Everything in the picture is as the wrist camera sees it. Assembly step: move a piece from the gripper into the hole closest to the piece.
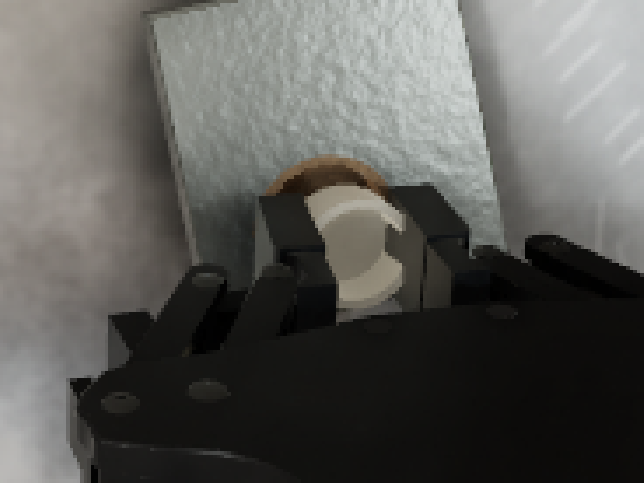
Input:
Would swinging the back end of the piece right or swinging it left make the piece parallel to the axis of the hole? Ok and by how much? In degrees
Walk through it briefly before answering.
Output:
Leading end at [339, 235]
10 mm back along its center line: [353, 249]
If it were straight, that would be at [353, 248]
The difference has a component of 0.1 px left
At about 6.08 px/mm, that's 0.1 / 6.08 = 0.0 mm
Its back end leans asin(0.0 / 10) = 0° that way
Final answer: 0°
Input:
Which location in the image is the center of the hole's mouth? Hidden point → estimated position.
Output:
[327, 225]
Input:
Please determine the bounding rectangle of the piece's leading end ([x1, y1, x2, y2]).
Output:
[285, 183, 392, 286]
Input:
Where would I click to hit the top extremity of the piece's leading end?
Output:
[339, 182]
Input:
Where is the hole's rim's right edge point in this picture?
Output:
[388, 220]
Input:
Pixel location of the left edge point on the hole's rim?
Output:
[264, 229]
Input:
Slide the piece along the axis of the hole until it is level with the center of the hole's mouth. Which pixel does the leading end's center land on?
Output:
[337, 234]
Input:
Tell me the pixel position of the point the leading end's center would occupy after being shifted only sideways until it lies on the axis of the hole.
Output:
[328, 226]
